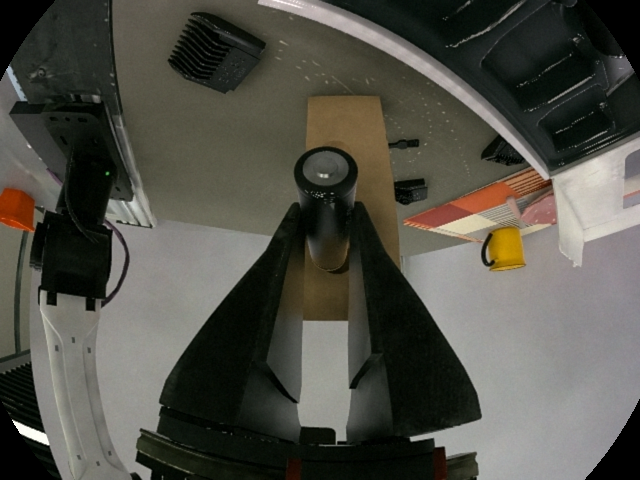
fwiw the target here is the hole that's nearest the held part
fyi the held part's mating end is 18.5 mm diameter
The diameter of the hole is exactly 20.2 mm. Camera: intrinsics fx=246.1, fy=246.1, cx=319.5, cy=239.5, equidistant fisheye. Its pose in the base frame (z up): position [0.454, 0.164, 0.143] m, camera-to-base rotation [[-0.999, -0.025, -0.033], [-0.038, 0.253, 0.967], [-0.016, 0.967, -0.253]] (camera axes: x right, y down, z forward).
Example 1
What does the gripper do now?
Tilt the held part's tail end 9.1 deg down in the image, pivoting on its leading end. Shift the held part 4.3 mm right. Then push it straight in.

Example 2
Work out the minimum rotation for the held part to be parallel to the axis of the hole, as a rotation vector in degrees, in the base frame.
[-9, -1, 1]

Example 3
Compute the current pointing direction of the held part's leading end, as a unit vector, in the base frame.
[-0.09, 0.98, 0.16]

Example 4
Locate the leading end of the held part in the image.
(328, 254)

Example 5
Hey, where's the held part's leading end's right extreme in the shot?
(346, 254)

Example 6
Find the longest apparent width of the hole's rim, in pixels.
38

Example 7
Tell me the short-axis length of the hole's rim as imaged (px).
37

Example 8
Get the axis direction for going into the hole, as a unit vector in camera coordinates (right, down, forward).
[0.07, 0.25, 0.96]

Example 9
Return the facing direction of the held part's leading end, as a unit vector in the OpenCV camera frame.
[0.04, 0.40, 0.91]

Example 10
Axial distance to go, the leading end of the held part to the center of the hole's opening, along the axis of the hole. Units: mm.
Can't tell exactly when looking along the axis: roughly 0 to 8 mm. A look from the side would settle it.

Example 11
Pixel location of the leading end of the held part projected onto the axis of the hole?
(337, 254)

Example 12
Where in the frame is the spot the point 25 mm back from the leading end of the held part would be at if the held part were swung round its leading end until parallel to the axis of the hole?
(326, 242)

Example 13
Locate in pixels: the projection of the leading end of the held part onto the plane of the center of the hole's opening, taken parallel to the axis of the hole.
(328, 255)
